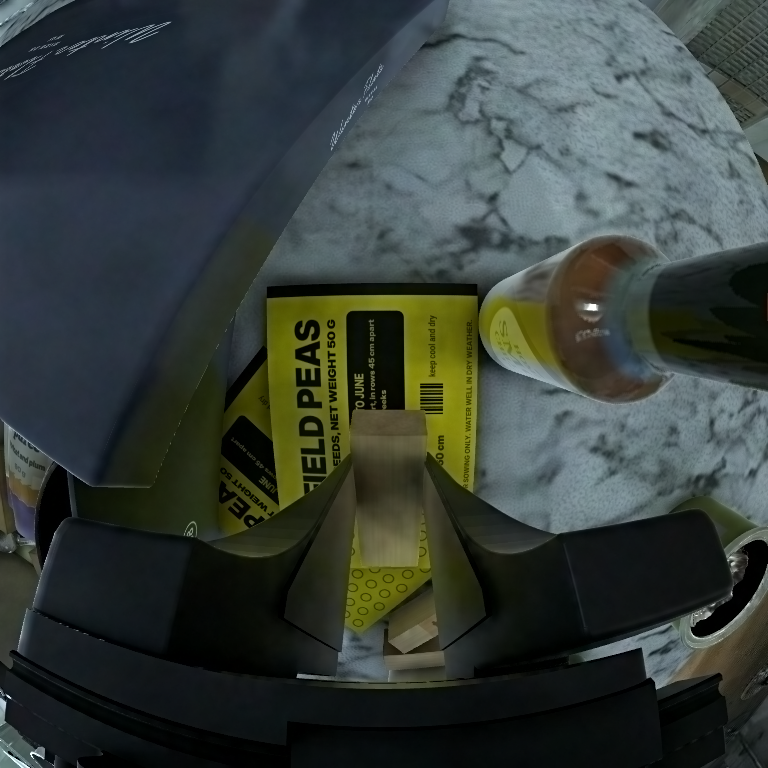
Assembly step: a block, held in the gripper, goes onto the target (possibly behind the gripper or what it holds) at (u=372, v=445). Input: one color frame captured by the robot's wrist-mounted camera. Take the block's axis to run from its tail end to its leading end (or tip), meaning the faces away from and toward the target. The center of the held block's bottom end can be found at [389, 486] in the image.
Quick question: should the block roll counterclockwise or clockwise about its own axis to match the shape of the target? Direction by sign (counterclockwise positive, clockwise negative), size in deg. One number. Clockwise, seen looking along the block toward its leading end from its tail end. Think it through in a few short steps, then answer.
Across its leading end, its midline runs from [358, 485] to [420, 486]
Matched to the target, that would run from [358, 486] to [420, 485]
So it's rolled about 1° clockwise
Final answer: 1
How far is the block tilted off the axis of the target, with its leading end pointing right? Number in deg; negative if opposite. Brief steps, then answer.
Leading end at [389, 486]
10 mm back along its center line: [389, 504]
If it were straight, that would be at [388, 496]
The difference has a component of 1.5 px right
At about 2.61 px/mm, that's 1.5 / 2.61 = 0.6 mm
Its tail end leans asin(0.6 / 10) = 3° that way, so its leading end points left
Final answer: -3
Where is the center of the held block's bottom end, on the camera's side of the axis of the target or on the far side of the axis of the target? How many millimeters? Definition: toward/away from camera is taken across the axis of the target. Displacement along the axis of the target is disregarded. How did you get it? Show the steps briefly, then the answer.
Leading end at [389, 486], target at [372, 445]
Gap along the axis ≈ 39.1 mm
Pushed straight on, it lands at [391, 456]
Its miss has a component of 8.8 px away from the camera
Scale that way ≈ 1.9 px/mm
Offset = 8.8 / 1.9 = 4.6 mm
Final answer: 4.6 mm to the far side
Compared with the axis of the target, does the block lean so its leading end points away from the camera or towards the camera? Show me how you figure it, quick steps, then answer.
Leading end at [389, 486]
10 mm back along its center line: [389, 504]
If it were straight, that would be at [388, 496]
The difference has a component of 8.8 px away from the camera
At about 2.34 px/mm, that's 8.8 / 2.34 = 3.8 mm
Its tail end leans asin(3.8 / 10) = 22° that way, so its leading end points towards the camera
Final answer: Towards
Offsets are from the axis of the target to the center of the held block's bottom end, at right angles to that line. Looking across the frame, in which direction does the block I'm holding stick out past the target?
To the right.
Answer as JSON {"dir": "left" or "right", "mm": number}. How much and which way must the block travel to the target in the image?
{"dir": "left", "mm": 9.9}
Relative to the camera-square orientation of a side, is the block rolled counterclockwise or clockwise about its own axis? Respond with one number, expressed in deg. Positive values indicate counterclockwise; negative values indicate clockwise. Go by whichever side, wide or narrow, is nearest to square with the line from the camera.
1
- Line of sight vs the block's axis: 45°
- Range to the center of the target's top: 19.5 cm
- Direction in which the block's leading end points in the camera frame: [0.02, -0.50, 0.87]
